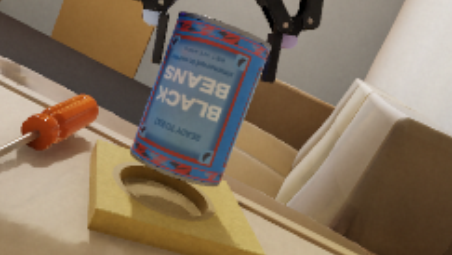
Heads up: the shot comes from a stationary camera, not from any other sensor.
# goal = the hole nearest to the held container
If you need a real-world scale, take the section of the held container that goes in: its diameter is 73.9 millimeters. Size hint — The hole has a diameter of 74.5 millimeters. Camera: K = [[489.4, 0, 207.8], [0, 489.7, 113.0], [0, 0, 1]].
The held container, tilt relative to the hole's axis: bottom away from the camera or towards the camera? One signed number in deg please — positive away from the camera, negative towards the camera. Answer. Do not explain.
-9
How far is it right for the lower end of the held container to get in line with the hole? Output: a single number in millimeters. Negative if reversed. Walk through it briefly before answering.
Bottom at x=174, y=168, hole at x=164, y=189
Gap along the axis ≈ 19.4 mm
Pushed straight in, it lands at x=165, y=189
Its miss has a component of 0.5 px right
Scale that way ≈ 1.28 px/mm
Offset = 0.5 / 1.28 = 0.4 mm
So: -0.4
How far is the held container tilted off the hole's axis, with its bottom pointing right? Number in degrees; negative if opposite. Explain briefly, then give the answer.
Bottom at x=174, y=168
50 mm back along its center line: x=196, y=107
If it were straight, that would be at x=200, y=110
The difference has a component of 4.3 px left
At about 1.31 px/mm, that's 4.3 / 1.31 = 3.3 mm
Its top leans asin(3.3 / 50) = 4° that way, so its bottom points right
So: 4
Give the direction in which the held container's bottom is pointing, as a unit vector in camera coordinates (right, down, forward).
[-0.35, 0.94, 0.05]
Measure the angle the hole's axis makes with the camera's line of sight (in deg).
68°
